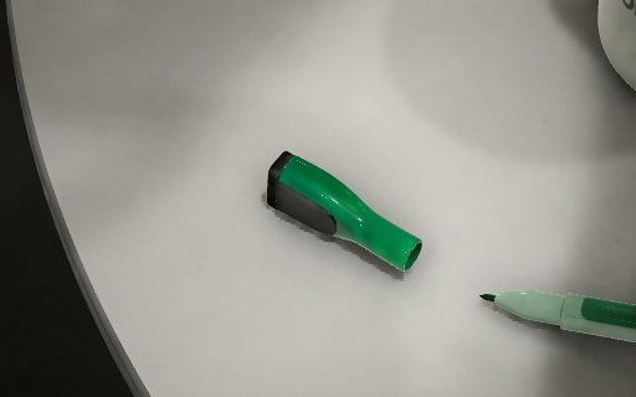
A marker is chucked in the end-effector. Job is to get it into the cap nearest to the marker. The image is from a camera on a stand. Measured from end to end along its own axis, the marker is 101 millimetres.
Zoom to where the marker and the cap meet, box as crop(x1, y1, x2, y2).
crop(350, 157, 590, 397)
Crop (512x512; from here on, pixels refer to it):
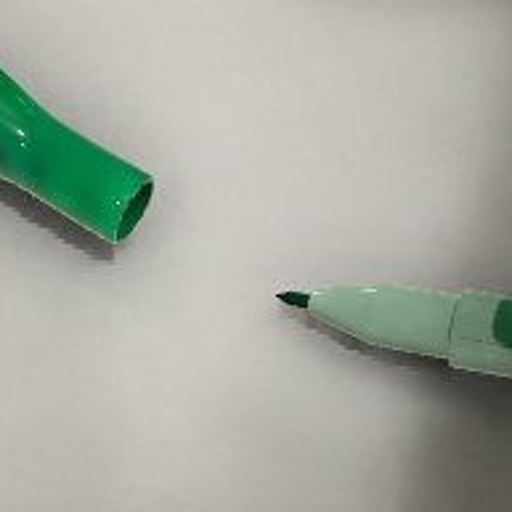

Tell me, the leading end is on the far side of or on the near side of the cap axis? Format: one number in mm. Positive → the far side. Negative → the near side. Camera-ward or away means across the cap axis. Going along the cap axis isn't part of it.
5

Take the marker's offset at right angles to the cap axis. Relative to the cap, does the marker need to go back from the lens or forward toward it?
Forward toward the lens, 5 mm.
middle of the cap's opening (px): (134, 211)
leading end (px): (273, 295)
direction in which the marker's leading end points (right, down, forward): [-0.95, -0.16, 0.29]
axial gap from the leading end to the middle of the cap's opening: 21 mm
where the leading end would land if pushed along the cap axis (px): (140, 218)
